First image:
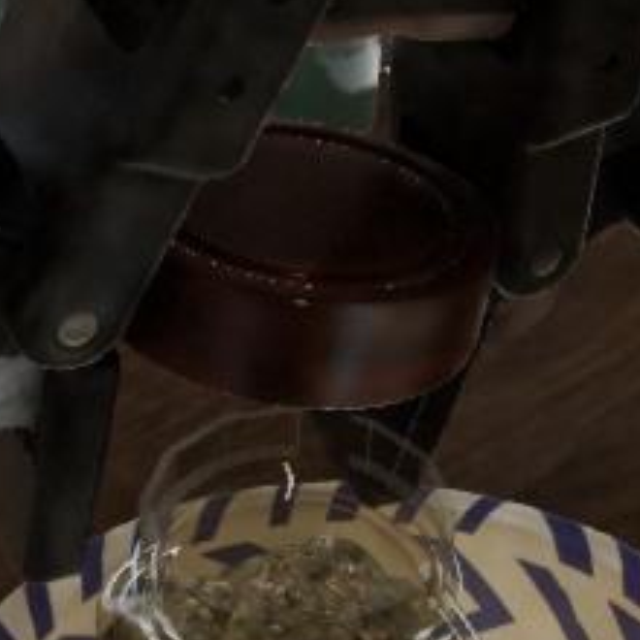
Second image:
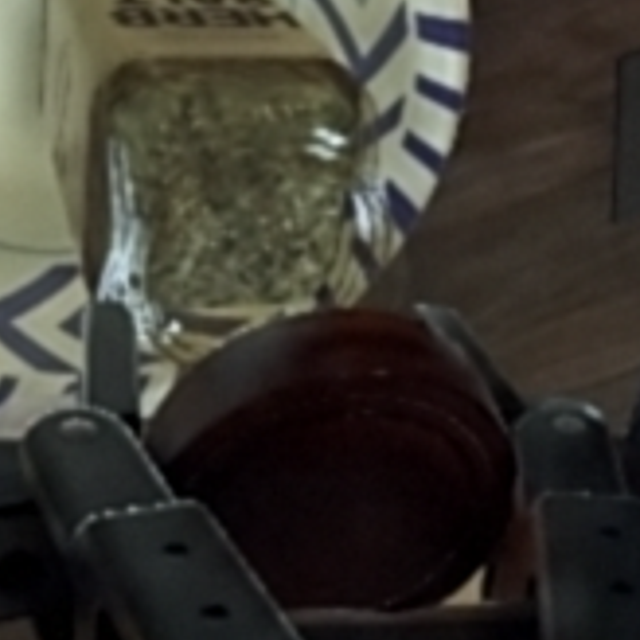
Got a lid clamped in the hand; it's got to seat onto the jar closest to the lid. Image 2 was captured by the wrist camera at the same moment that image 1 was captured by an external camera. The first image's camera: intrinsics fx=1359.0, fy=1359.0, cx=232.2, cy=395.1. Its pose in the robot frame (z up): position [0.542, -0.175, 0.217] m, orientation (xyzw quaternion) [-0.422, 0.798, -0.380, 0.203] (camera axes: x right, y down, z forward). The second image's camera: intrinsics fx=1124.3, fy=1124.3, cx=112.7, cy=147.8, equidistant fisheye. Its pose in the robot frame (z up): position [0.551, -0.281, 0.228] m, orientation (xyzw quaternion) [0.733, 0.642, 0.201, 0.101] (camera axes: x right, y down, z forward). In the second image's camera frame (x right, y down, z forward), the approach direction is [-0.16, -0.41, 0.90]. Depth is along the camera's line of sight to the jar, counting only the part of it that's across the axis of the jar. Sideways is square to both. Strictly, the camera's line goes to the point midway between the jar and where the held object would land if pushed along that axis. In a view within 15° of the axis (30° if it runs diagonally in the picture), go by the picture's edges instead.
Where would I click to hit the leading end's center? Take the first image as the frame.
(285, 299)
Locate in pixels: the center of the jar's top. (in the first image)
(297, 505)
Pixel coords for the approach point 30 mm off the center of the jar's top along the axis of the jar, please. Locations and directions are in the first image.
(305, 295)
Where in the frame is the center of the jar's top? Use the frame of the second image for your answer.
(281, 296)
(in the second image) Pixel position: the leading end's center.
(319, 455)
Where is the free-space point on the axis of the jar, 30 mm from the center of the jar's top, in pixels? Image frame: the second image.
(358, 434)
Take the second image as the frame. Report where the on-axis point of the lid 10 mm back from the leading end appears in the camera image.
(333, 512)
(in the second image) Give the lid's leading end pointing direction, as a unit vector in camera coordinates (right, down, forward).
[-0.02, -0.42, 0.91]
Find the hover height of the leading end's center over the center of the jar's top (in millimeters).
24.3
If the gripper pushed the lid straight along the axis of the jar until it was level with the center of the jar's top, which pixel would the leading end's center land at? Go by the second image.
(263, 344)
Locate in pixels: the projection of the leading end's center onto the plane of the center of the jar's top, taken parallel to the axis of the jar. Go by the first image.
(281, 463)
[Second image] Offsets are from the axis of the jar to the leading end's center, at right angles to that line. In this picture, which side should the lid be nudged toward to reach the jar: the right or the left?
It should be nudged toward the right.
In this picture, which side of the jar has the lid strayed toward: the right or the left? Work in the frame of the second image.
It has strayed toward the left.
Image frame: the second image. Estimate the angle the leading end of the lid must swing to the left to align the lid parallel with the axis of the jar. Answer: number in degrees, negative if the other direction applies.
8
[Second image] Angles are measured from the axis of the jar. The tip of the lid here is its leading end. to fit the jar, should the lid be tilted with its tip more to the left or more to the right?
left
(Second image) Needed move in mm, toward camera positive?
5.6 mm
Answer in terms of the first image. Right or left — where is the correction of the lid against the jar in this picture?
Right
